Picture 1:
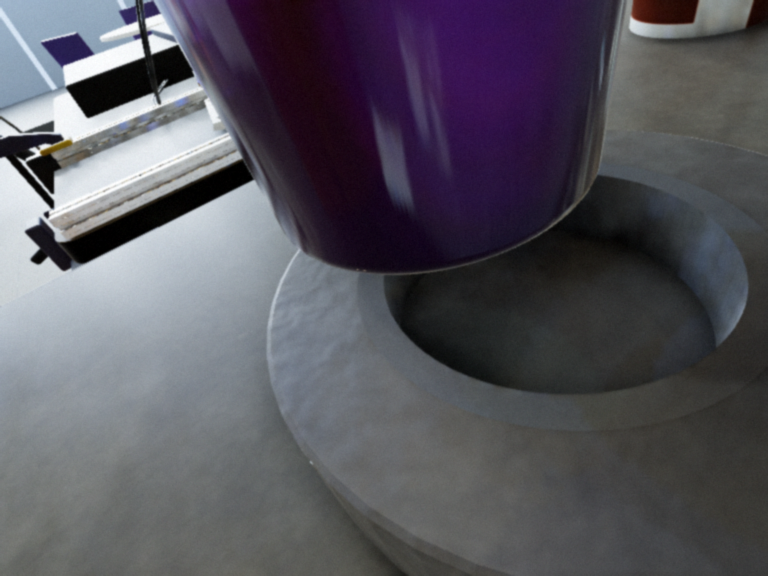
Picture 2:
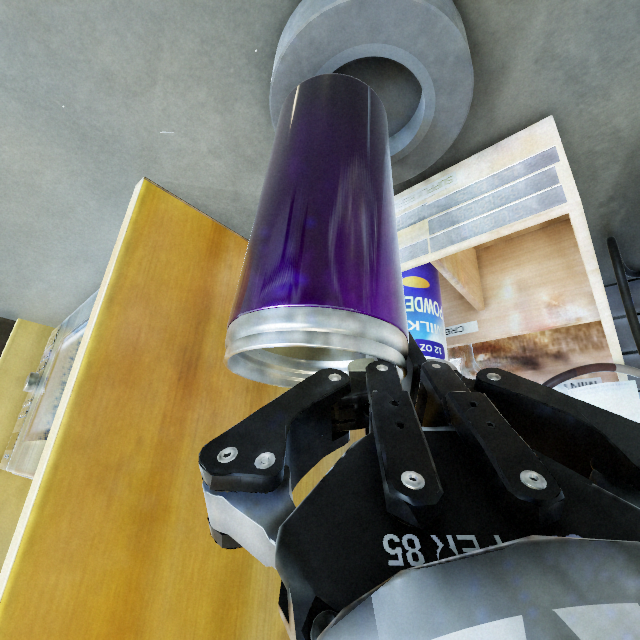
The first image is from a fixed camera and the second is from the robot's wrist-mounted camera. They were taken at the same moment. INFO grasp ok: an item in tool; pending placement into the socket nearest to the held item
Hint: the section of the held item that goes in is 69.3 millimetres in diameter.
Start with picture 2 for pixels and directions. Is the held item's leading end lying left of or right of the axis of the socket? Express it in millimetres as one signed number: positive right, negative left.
-22.4
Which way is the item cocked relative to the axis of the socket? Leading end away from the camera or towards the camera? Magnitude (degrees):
Towards, 1 degree
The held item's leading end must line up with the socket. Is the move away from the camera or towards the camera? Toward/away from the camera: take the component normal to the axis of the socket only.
Away
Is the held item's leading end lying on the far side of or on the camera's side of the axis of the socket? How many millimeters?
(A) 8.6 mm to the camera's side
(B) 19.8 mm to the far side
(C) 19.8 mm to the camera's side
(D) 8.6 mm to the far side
A
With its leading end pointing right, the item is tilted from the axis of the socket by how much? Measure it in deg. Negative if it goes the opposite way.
1
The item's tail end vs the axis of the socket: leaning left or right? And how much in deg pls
Left, 1 degree
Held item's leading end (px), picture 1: x=429, y=178
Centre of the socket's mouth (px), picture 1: x=541, y=254
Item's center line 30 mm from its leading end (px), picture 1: x=400, y=27
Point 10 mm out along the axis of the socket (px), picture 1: x=542, y=218
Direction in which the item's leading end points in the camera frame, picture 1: [0.24, 0.71, 0.66]
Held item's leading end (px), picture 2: x=332, y=126
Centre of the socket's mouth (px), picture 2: x=367, y=117
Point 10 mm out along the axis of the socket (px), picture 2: x=367, y=127
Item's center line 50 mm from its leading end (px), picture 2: x=328, y=187
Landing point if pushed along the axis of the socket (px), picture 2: x=333, y=106
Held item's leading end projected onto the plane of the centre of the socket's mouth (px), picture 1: x=440, y=248
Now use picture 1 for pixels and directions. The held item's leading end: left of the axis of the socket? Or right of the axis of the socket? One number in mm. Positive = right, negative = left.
-23.2
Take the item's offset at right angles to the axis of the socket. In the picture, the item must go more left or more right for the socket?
More right
